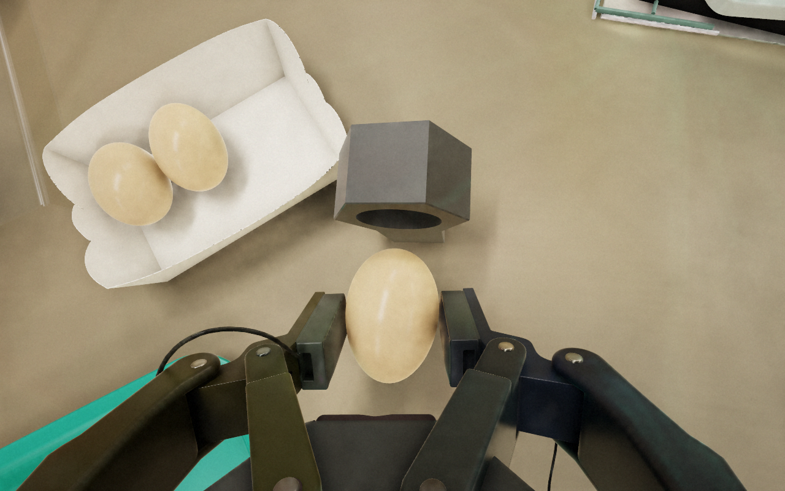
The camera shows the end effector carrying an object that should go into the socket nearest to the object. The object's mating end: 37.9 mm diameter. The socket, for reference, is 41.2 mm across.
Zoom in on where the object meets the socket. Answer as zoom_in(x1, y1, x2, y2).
zoom_in(270, 150, 540, 420)
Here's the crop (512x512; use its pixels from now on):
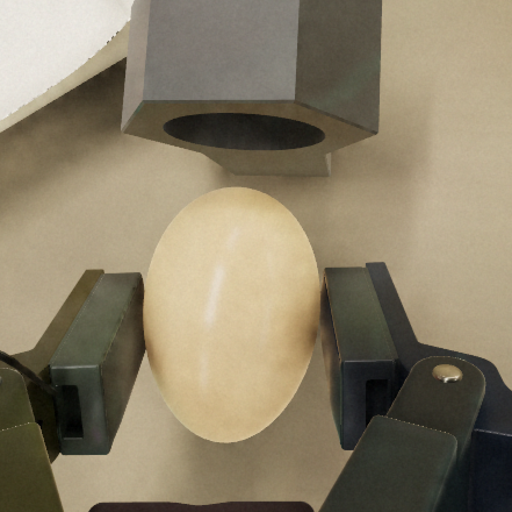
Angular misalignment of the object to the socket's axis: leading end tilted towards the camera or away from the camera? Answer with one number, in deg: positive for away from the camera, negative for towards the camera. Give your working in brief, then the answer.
If it were straight, the object would be seen about 82° from end-on
It's seen about 75° from end-on
Its tail end leans 82 - 75 = 7° towards the camera, so its leading end points away from the camera
Answer: 7
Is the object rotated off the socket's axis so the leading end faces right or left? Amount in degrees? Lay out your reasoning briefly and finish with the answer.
Leading end at (240, 189)
50 mm back along its center line: (224, 396)
If it were straight, that would be at (229, 394)
The difference has a component of 4.4 px left
At about 4.22 px/mm, that's 4.4 / 4.22 = 1.0 mm
Its tail end leans asin(1.0 / 50) = 1° that way, so its leading end points right
Answer: Right, 1°
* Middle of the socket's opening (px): (243, 133)
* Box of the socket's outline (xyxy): [163, 112, 324, 150]
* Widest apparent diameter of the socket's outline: 162 px
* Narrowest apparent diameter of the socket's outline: 37 px
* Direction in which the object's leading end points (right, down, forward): [0.08, -0.96, 0.26]
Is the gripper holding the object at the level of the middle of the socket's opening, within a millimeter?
No
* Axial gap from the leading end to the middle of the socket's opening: 14.2 mm
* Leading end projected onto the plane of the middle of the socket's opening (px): (244, 134)
